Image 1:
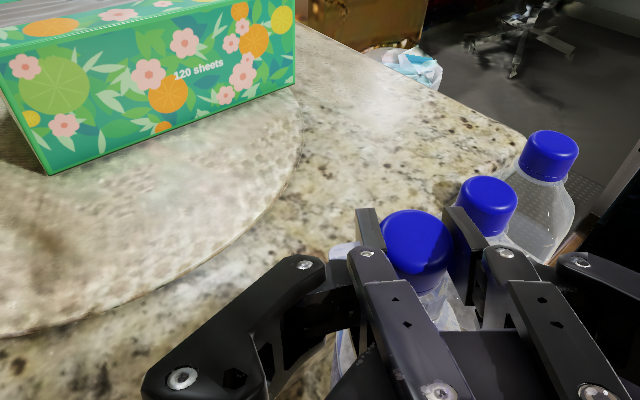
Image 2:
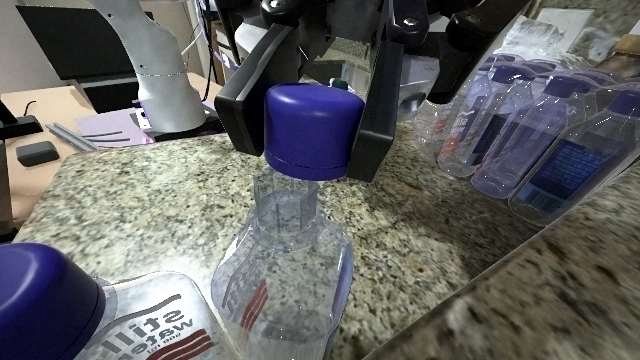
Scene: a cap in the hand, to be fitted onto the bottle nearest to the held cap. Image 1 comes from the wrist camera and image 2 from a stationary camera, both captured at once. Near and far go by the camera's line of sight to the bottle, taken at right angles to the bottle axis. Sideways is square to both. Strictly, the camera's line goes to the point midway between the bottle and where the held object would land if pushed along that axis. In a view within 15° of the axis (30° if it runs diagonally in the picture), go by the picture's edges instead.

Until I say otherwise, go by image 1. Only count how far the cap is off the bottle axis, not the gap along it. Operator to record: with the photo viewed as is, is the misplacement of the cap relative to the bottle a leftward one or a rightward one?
Leftward

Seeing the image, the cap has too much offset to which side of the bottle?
The left

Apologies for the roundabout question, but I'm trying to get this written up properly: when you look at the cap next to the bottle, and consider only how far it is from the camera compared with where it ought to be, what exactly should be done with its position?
Move it farther from the camera

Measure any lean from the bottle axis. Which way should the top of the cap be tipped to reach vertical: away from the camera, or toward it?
away
